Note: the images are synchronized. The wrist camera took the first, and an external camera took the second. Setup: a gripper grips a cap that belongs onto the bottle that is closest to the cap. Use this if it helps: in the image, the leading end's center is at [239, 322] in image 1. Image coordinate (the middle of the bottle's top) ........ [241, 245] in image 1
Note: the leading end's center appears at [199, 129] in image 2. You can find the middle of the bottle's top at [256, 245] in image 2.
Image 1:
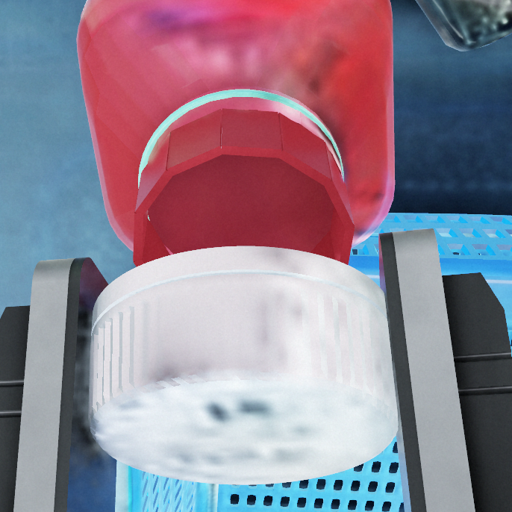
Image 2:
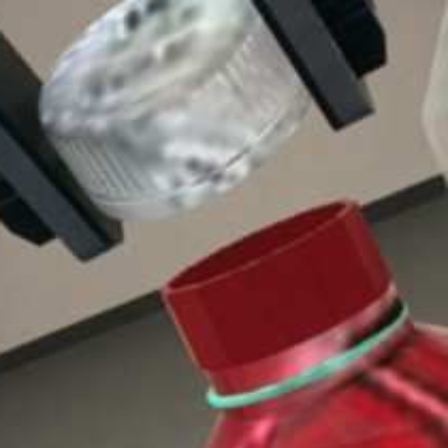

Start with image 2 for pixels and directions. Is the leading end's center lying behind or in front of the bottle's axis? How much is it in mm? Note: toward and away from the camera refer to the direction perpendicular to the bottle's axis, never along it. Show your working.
Image 2: leading end at [199, 129], bottle at [256, 245]
Image 1: leading end at [239, 322], bottle at [241, 245]
Let g be the gap along the axis, d the offset away from image 2's camera, and s the offset to the right in image 2
s ≈ -0.4 mm
In image 2 it looks 20.0 mm out along the axis: 0.99 g + 0.13 d = 20.0
In image 1 it looks 10.5 mm out along the axis: 0.53 g - 0.8 d - 0.26 s = 10.5
Solving: g = 20.2 mm, d = 0.4 mm
So: behind, 0.4 mm
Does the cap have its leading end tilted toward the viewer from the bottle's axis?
no
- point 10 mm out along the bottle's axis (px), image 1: [242, 281]
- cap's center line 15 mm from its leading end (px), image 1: [242, 427]
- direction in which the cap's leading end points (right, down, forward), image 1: [0.03, -0.85, 0.52]
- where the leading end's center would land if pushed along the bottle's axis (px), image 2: [254, 246]
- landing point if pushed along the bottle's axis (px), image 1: [238, 243]
